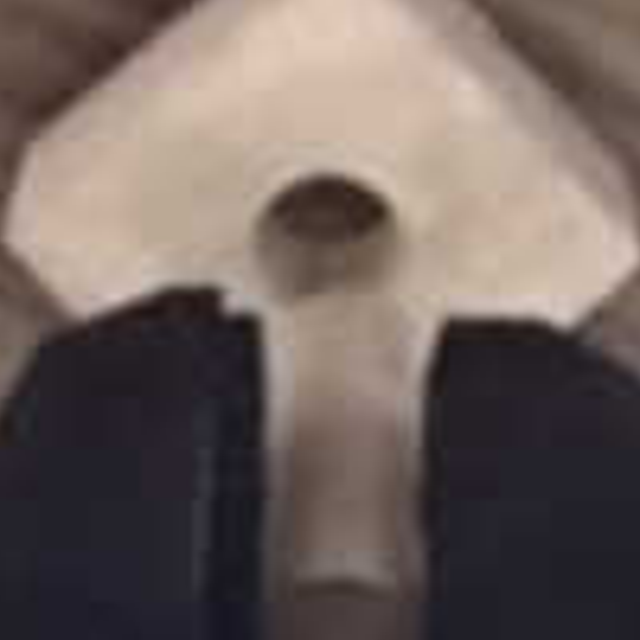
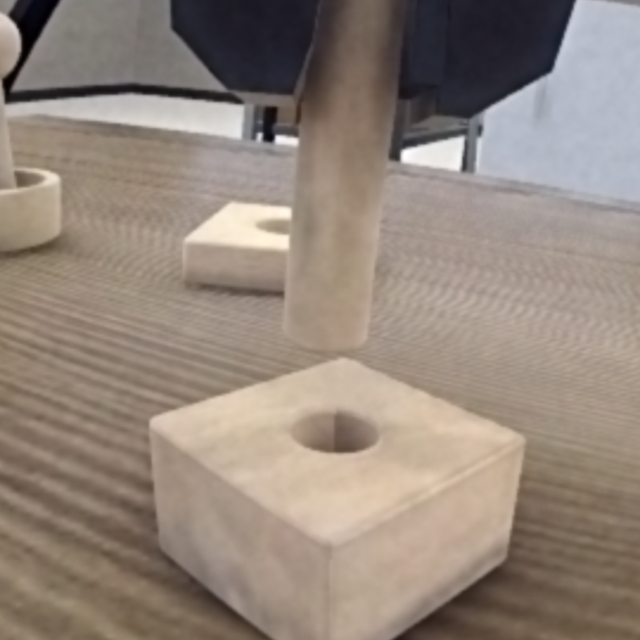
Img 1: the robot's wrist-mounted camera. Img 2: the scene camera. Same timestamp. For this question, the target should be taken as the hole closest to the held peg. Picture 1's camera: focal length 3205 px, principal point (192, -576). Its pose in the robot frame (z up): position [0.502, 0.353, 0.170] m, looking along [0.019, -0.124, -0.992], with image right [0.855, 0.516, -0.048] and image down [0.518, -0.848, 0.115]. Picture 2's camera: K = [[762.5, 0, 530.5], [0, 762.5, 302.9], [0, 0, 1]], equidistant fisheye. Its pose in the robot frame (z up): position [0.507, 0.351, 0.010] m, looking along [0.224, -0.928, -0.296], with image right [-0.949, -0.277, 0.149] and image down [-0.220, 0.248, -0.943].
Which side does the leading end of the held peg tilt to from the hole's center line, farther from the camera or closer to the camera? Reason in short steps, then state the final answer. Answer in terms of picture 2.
If it were straight, the held peg would be seen about 69° from end-on
It's seen about 64° from end-on
Its tail end leans 69 - 64 = 5° closer to the camera, so its leading end points farther from the camera
=> Farther

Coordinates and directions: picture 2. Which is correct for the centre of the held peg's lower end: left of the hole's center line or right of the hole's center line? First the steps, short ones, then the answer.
Leading end at (324, 337), hole at (334, 427)
Gap along the axis ≈ 9.1 mm
Pushed straight in, it lands at (320, 413)
Its miss has a component of 14.8 px left
Scale that way ≈ 9.17 px/mm
Offset = 14.8 / 9.17 = 1.6 mm
=> Left

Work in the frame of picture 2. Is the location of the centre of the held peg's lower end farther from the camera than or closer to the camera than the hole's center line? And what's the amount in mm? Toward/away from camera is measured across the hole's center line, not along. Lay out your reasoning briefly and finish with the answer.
Picture 2: leading end at (324, 337), hole at (334, 427)
Picture 1: leading end at (351, 355), hole at (328, 251)
Let g be the gap along the axis, d the offset away from picture 2's camera, and s the offset to the right in picture 2
s ≈ -1.6 mm
In picture 2 it looks 9.4 mm out along the axis: 0.88 g + 0.47 d + 0.01 s = 9.4
In picture 1 it looks 6.2 mm out along the axis: 0.36 g + 0.93 d - 0.02 s = 6.2
Solving: g = 9.0 mm, d = 3.1 mm
=> 3.1 mm farther

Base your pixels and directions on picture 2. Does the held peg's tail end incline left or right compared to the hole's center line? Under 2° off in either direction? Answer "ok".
ok
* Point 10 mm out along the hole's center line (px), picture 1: (327, 311)
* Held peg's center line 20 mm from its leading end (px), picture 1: (347, 470)
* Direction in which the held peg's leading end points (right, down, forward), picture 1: [0.06, -0.03, 1.00]
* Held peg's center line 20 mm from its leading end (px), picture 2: (343, 150)
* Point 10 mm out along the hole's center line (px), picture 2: (340, 340)
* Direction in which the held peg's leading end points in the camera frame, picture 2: [-0.18, 0.91, 0.37]
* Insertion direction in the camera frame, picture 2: [-0.15, 0.94, 0.30]
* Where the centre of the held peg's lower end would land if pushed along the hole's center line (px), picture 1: (351, 298)
